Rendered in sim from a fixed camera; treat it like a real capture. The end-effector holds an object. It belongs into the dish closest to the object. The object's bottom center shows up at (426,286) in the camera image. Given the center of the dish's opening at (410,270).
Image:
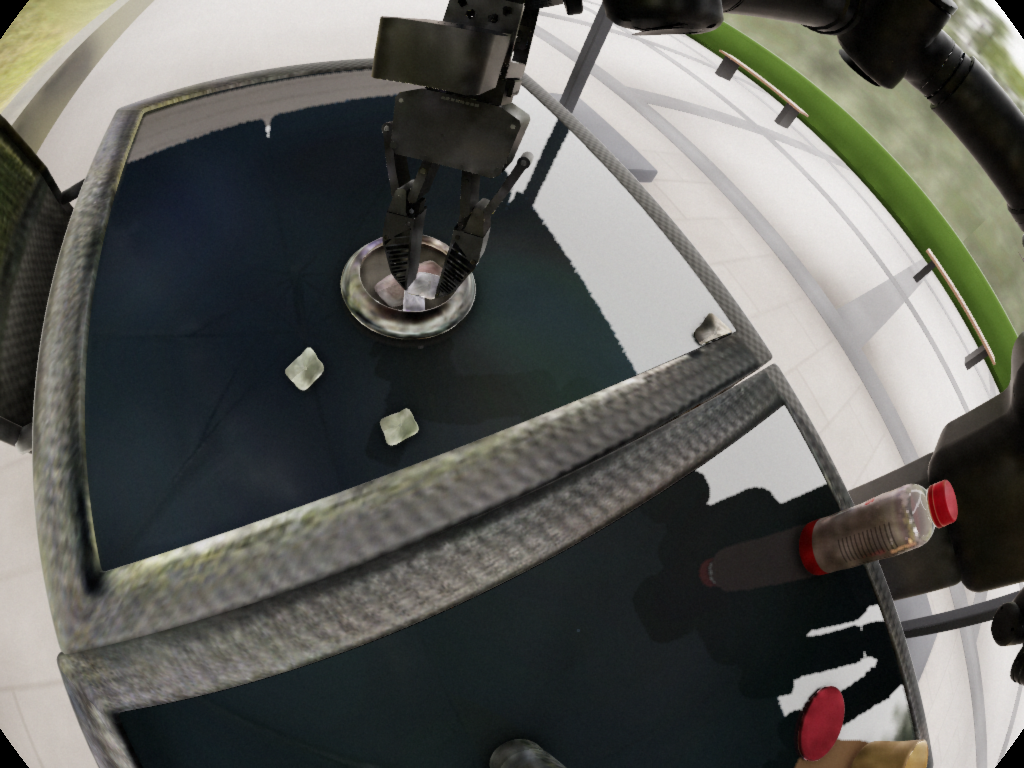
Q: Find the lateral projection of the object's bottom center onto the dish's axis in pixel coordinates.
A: (411,261)
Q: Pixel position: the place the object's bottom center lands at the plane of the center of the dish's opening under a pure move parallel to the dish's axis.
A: (424,294)
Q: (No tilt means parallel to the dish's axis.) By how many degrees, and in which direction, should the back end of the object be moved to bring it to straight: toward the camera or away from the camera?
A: 8°, toward the camera
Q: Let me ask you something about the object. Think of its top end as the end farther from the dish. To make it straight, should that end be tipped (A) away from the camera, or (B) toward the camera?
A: B
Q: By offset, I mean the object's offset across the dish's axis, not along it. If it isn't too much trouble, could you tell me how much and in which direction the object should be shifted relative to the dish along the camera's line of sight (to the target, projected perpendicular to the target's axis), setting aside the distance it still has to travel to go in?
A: 25 mm away from the camera
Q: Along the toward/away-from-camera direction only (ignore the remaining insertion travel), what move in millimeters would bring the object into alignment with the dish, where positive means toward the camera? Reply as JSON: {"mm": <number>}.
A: {"mm": -25}
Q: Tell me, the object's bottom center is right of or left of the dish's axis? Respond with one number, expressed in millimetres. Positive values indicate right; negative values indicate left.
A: 15
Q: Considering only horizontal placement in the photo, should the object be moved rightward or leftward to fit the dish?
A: It should be moved leftward.
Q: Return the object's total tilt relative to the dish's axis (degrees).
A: 8°
